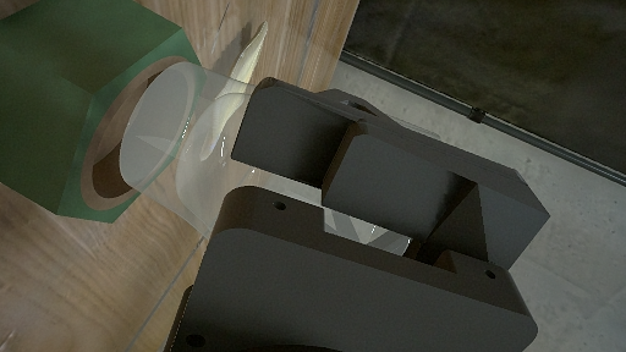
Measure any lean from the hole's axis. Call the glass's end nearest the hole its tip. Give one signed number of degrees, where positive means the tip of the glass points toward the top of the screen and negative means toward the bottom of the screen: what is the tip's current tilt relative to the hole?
-3.6
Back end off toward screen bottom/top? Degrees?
Toward screen top, 3.6°
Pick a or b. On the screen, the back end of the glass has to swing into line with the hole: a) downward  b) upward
a
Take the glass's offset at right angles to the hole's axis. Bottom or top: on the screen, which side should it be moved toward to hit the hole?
bottom
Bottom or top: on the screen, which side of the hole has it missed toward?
top
